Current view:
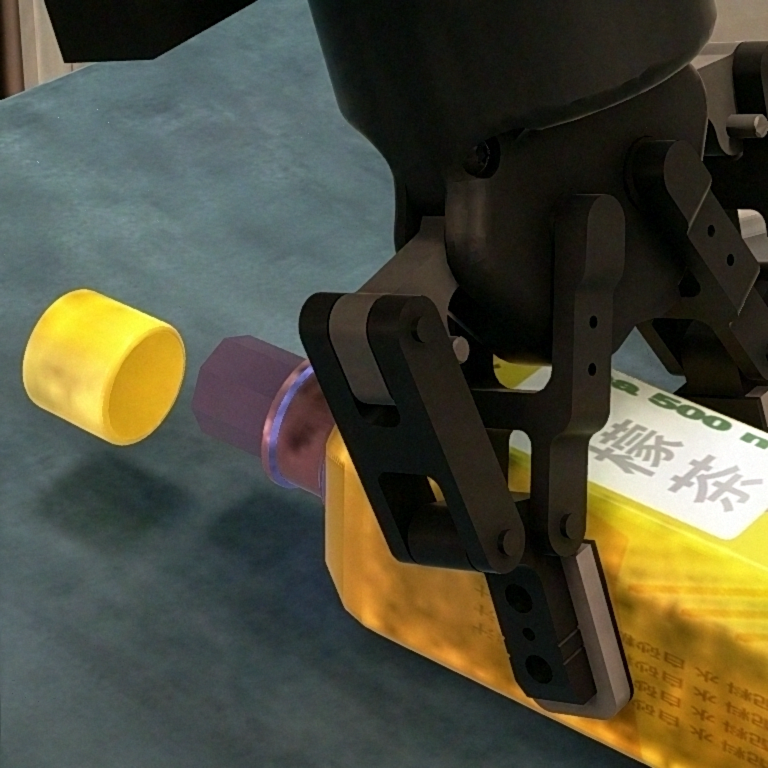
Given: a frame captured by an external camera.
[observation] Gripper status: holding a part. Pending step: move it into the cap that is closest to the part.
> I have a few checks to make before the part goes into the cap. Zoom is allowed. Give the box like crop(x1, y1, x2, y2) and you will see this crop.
crop(20, 210, 370, 560)
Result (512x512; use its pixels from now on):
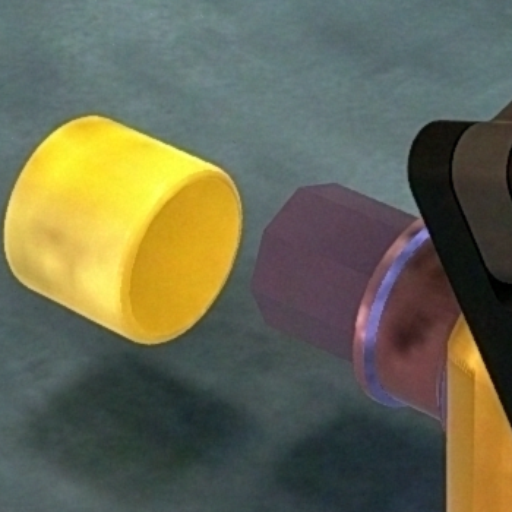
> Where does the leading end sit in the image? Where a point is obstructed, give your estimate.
(299, 253)
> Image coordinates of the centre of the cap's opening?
(184, 257)
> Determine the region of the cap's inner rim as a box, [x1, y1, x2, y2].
[129, 179, 238, 334]
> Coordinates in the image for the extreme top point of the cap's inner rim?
(220, 181)
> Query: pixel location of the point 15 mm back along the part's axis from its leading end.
(375, 287)
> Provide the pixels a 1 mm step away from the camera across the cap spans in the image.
3.6
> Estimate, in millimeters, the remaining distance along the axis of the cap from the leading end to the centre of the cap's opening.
11.3 mm
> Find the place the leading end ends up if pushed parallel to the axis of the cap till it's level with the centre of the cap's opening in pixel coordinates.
(243, 227)
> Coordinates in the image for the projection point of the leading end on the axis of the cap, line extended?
(240, 284)
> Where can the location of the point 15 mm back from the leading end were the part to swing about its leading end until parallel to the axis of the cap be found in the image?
(375, 288)
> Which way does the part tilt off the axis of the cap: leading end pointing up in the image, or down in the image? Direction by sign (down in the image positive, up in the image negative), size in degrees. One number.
1
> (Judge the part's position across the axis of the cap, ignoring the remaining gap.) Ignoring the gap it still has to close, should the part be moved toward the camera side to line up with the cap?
Yes
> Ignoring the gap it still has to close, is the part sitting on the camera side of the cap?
No
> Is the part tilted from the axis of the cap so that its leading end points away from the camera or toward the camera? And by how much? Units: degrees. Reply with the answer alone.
1° away
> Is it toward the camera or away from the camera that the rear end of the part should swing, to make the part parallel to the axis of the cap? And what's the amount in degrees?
1° away
